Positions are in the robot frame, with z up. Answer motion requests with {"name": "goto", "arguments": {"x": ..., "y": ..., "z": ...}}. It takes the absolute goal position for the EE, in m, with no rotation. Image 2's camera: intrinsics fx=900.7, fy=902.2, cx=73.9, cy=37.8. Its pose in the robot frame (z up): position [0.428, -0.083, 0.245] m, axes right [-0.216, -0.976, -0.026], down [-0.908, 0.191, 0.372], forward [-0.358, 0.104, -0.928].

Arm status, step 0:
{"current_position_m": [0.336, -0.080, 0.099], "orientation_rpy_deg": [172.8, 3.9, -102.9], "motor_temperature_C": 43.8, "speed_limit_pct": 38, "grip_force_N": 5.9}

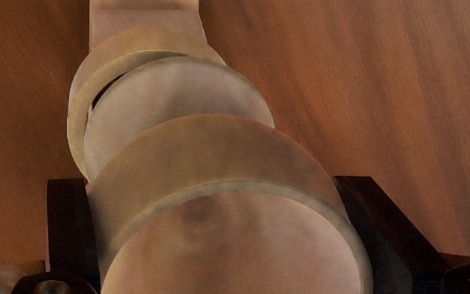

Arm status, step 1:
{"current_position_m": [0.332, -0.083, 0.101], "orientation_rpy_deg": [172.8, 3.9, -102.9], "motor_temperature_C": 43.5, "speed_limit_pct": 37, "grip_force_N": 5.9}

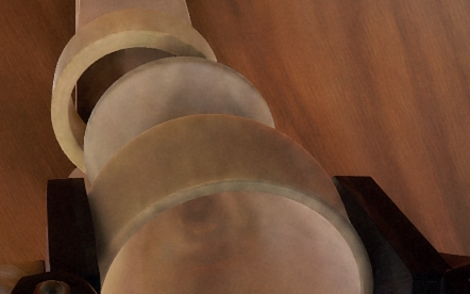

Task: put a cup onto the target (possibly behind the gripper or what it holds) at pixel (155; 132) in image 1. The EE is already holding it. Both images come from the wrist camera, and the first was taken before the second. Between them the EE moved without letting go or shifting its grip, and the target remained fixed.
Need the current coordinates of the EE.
[0.332, -0.083, 0.101]
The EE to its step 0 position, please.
{"name": "goto", "arguments": {"x": 0.336, "y": -0.080, "z": 0.099}}
